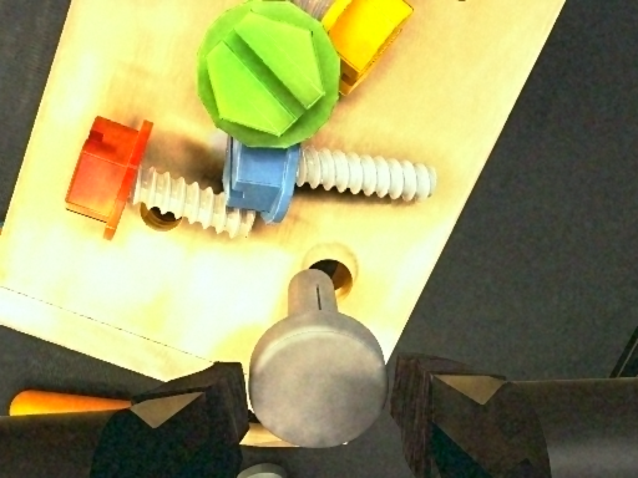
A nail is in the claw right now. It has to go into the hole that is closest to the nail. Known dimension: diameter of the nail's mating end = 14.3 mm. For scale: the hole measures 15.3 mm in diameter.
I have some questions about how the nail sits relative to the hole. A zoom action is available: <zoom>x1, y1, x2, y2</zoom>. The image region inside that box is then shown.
<zoom>220, 220, 410, 410</zoom>
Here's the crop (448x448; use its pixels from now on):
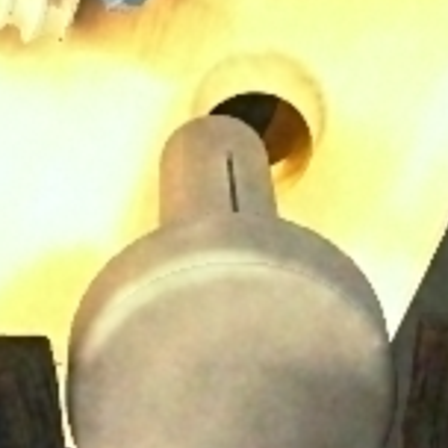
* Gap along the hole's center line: 3 mm
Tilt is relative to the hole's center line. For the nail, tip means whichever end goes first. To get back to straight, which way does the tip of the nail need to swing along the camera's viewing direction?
Away from the camera
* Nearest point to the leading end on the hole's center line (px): (255, 156)
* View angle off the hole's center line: 21°
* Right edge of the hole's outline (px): (312, 141)
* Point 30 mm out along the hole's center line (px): (267, 240)
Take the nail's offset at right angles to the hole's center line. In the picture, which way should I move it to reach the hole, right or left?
right
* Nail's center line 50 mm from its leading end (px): (231, 380)
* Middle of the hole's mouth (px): (254, 147)
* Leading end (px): (213, 163)
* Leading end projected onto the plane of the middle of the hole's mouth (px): (213, 154)
